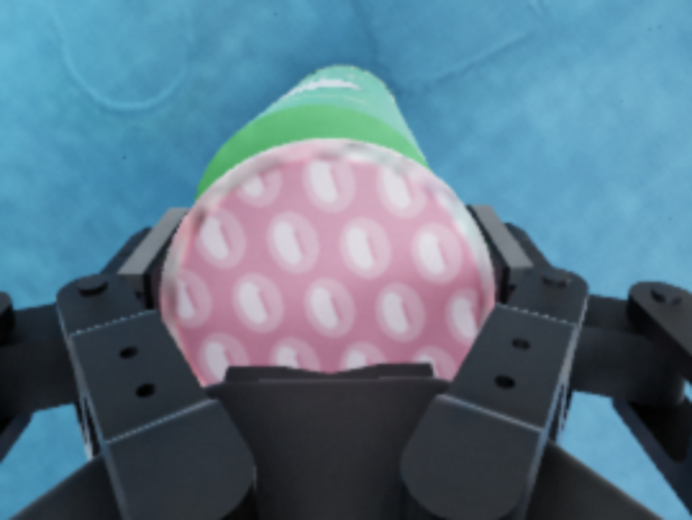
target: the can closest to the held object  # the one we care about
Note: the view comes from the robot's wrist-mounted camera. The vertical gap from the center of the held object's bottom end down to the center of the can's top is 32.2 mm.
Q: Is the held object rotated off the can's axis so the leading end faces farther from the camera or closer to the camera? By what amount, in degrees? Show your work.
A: Leading end at (330, 299)
10 mm back along its center line: (329, 320)
If it were straight, that would be at (328, 320)
The difference has a component of 0.5 px closer to the camera
At about 4.74 px/mm, that's 0.5 / 4.74 = 0.1 mm
Its back end leans asin(0.1 / 10) = 1° that way, so its leading end points farther from the camera
Final answer: farther, 1°
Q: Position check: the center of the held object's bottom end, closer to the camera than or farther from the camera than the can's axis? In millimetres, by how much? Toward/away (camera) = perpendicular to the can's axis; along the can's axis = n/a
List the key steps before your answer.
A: Leading end at (330, 299), can at (319, 231)
Gap along the axis ≈ 32.2 mm
Pushed straight on, it lands at (334, 250)
Its miss has a component of 16.9 px farther from the camera
Scale that way ≈ 3.56 px/mm
Offset = 16.9 / 3.56 = 4.7 mm
Final answer: farther, 4.7 mm
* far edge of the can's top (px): (304, 349)
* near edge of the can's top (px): (335, 104)
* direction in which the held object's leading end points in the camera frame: [-0.04, -0.16, 0.99]
